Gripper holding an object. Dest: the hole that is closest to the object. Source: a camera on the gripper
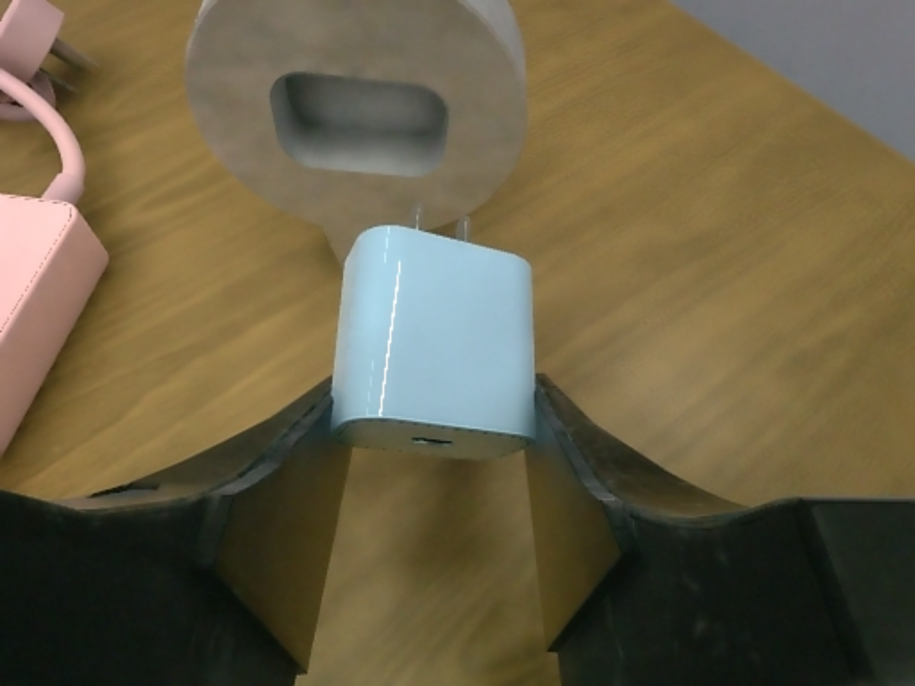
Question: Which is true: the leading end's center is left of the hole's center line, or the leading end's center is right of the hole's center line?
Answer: right
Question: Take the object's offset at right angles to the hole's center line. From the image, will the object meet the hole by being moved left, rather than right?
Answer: Yes
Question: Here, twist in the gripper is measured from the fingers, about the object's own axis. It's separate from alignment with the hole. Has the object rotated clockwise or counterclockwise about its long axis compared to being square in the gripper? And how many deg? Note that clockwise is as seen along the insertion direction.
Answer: 24° clockwise
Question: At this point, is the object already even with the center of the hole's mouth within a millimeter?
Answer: no
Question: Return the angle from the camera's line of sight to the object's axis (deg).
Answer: 55
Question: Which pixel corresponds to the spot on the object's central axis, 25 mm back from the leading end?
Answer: (437, 301)
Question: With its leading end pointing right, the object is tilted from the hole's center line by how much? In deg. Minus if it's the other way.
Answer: -1
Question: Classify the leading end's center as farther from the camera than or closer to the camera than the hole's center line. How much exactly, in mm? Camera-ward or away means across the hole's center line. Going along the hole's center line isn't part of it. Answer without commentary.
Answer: 5 mm closer
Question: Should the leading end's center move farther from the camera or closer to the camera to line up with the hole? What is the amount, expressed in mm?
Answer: 5 mm farther
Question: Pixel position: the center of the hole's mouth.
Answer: (361, 129)
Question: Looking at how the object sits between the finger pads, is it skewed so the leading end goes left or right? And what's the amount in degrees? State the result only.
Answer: 0°
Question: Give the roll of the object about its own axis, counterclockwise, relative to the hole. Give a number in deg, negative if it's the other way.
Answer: -18
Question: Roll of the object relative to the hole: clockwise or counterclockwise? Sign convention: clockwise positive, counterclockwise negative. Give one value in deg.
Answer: 18
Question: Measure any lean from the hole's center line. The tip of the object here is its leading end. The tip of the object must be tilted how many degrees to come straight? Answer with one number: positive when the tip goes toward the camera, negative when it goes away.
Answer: -7°
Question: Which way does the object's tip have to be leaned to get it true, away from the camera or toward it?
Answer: Away
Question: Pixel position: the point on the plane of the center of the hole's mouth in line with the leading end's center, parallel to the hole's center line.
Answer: (444, 125)
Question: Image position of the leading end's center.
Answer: (440, 212)
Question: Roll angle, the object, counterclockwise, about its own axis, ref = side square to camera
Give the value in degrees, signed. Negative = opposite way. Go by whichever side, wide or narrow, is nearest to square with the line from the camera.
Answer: -21
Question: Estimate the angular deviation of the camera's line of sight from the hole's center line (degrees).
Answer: 42
